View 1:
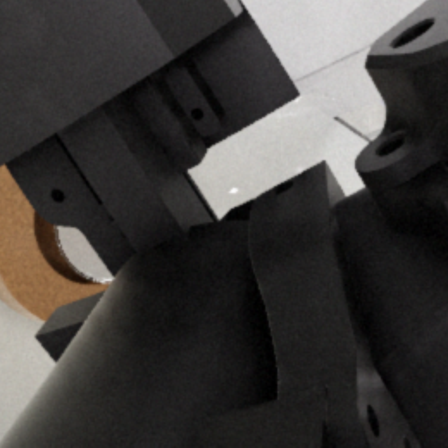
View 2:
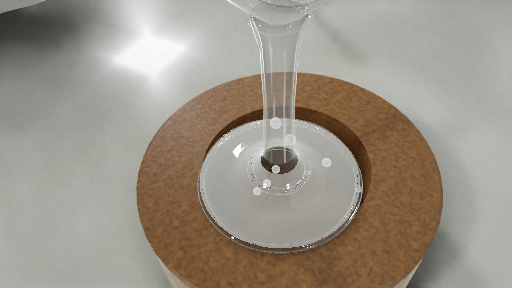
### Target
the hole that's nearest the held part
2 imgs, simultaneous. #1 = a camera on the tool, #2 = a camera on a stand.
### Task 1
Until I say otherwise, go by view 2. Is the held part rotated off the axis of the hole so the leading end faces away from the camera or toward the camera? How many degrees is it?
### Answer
0°
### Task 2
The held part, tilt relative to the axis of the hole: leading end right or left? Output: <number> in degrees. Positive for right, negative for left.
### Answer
0
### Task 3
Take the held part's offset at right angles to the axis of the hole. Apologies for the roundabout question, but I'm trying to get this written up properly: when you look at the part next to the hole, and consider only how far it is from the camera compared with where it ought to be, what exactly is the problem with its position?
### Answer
It's too close to the camera
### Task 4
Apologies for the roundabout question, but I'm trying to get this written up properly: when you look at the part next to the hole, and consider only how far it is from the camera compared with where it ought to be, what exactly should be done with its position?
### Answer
Move it farther from the camera
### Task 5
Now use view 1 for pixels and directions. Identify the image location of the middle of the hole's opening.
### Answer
[91, 224]
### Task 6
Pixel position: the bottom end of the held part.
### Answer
[105, 227]
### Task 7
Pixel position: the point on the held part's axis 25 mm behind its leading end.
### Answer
[131, 222]
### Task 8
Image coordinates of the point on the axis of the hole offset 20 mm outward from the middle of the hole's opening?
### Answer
[110, 220]
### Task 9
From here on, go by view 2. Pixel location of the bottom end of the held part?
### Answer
[279, 179]
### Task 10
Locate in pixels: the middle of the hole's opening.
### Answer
[285, 163]
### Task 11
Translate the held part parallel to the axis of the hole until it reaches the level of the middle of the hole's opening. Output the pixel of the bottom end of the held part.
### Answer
[279, 180]
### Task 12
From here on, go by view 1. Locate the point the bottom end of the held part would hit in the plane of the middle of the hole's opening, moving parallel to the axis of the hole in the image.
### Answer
[105, 227]
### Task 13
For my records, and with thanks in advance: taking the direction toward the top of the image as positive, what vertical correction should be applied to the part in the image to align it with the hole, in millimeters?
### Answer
+2.8 mm
